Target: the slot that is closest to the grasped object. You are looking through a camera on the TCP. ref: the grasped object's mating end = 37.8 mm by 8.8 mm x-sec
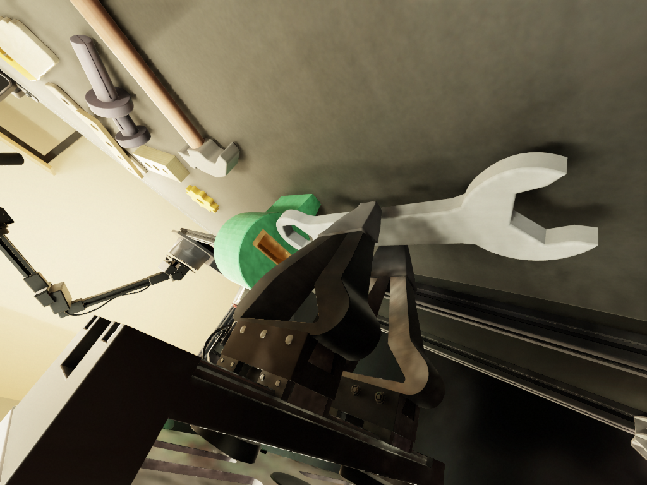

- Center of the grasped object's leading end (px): [286, 234]
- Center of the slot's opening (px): [278, 255]
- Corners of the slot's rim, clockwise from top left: [265, 233], [298, 263], [291, 274], [256, 245]
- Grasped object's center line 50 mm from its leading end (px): [333, 231]
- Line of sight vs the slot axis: 33°
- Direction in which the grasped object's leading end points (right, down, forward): [-0.69, 0.02, 0.73]
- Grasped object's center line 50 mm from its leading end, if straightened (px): [331, 240]
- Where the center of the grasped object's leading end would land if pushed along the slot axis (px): [278, 233]
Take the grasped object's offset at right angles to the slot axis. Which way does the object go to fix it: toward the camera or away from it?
Away from the camera, 3.9 mm.
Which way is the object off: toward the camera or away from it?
Toward the camera, 3.9 mm.
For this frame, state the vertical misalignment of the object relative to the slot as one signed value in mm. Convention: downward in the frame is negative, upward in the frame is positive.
+16.6 mm
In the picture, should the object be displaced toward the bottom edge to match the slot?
Yes
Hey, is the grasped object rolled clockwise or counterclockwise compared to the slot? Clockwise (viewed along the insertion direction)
Clockwise
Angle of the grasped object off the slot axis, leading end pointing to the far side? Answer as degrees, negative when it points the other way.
0
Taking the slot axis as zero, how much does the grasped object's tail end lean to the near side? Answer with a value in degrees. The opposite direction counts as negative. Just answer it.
0
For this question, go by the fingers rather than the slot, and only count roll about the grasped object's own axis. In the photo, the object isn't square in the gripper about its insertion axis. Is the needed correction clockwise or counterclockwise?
Counterclockwise
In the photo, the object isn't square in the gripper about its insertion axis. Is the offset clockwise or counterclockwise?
Clockwise
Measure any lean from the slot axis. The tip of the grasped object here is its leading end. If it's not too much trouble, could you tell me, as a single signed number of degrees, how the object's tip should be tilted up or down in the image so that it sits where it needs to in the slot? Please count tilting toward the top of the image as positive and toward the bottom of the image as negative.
+7°
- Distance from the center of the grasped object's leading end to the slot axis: 17.0 mm
